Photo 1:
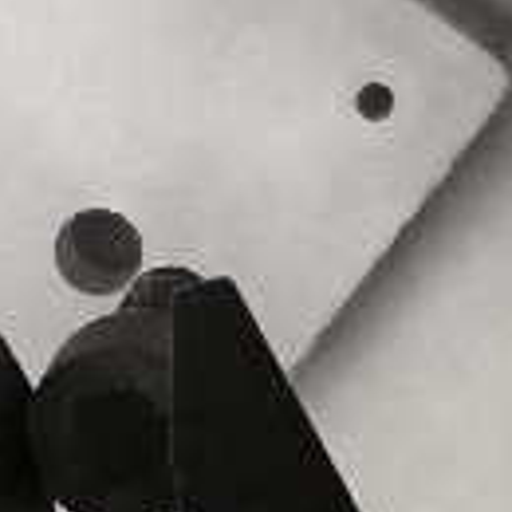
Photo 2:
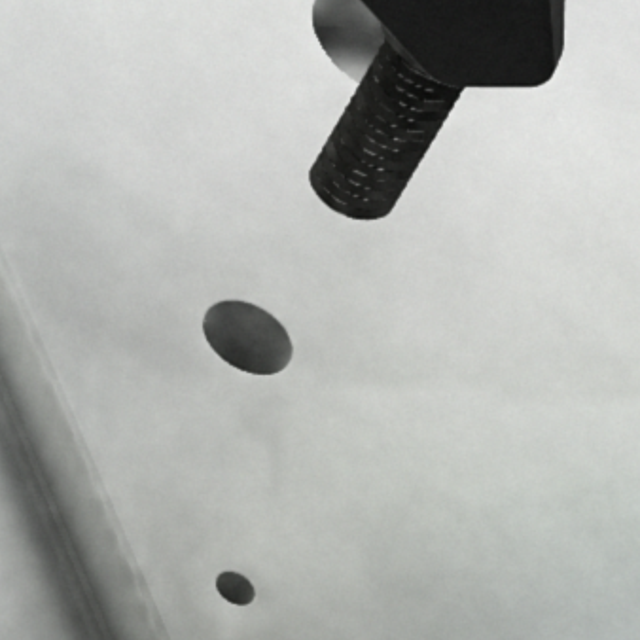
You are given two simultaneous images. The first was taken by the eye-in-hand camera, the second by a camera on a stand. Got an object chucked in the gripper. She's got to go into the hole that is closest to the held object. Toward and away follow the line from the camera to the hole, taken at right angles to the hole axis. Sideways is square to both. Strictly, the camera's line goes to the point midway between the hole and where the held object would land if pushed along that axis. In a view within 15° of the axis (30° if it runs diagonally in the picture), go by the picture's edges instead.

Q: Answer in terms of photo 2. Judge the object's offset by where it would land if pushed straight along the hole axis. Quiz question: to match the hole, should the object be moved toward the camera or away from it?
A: Away from it
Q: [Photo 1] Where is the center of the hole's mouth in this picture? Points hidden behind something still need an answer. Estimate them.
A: [98, 252]
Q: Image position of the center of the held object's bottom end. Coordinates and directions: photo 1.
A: [171, 312]
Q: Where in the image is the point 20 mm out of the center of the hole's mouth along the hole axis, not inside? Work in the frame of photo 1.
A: [61, 307]
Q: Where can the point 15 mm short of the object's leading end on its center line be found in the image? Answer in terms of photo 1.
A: [147, 372]
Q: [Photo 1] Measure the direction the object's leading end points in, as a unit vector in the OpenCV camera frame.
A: [0.08, -0.18, 0.98]
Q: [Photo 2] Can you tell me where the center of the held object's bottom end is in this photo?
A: [350, 189]
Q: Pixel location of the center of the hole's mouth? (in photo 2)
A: [248, 336]
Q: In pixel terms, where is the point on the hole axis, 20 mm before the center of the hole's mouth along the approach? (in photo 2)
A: [333, 195]
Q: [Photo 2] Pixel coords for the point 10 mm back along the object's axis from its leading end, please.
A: [395, 113]
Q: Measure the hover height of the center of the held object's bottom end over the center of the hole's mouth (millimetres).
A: 31.3 mm
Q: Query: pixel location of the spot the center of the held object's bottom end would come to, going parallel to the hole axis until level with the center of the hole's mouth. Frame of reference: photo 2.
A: [214, 414]
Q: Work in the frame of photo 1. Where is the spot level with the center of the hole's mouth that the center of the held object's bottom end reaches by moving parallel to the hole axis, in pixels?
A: [209, 224]
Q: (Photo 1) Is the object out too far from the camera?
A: No
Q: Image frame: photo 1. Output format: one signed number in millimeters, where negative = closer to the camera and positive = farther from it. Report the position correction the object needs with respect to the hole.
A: 8.1
